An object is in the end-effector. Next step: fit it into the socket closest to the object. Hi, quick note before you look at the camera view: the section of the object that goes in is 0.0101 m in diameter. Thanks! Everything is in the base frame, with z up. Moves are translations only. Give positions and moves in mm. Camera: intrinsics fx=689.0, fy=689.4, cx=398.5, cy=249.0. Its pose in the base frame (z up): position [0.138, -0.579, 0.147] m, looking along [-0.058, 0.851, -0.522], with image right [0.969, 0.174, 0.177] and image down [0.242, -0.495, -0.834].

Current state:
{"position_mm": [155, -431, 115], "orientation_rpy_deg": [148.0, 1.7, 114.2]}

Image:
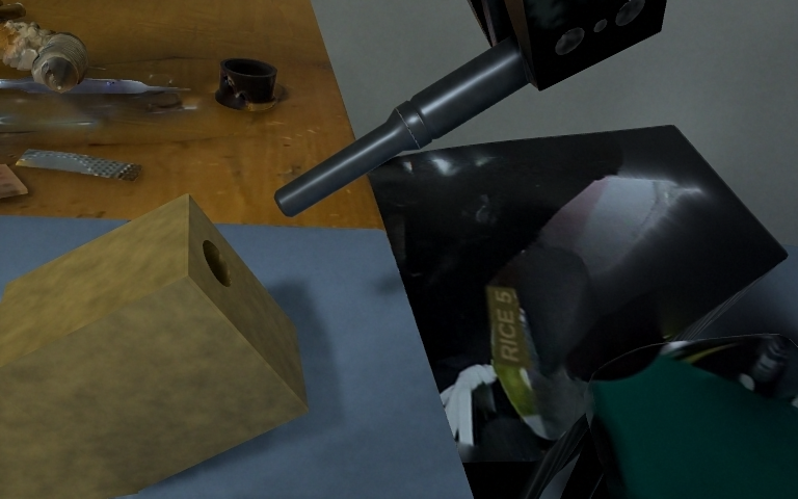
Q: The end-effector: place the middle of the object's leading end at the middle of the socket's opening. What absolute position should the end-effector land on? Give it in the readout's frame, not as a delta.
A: [145, -439, 103]
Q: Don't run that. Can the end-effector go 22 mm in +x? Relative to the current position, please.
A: [22, 0, 0]
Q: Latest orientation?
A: [148.0, 1.7, 114.2]
